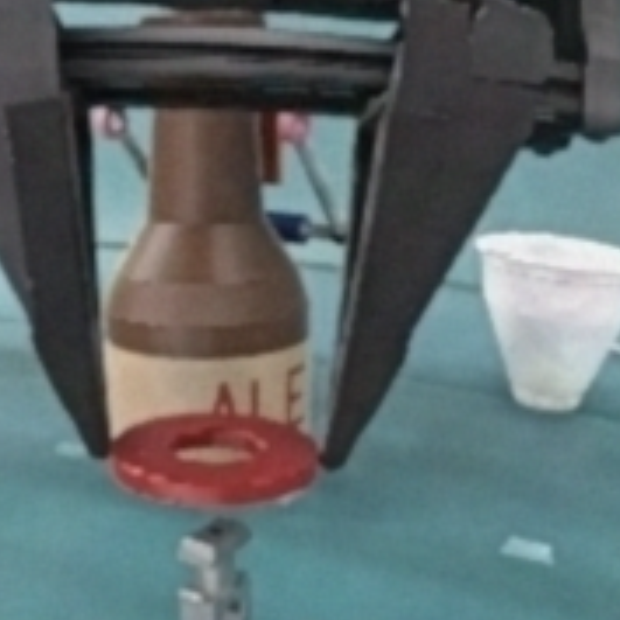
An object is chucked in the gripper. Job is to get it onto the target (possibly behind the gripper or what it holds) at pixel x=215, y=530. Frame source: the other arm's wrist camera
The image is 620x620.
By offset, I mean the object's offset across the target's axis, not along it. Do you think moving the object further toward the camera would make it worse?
No

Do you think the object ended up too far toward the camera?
No

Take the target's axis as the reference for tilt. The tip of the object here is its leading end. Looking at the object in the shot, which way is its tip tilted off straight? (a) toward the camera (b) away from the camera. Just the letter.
a

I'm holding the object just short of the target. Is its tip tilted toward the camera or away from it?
Toward the camera.
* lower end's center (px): (214, 465)
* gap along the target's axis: 12.3 mm
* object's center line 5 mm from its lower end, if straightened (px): (214, 443)
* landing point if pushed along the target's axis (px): (215, 518)
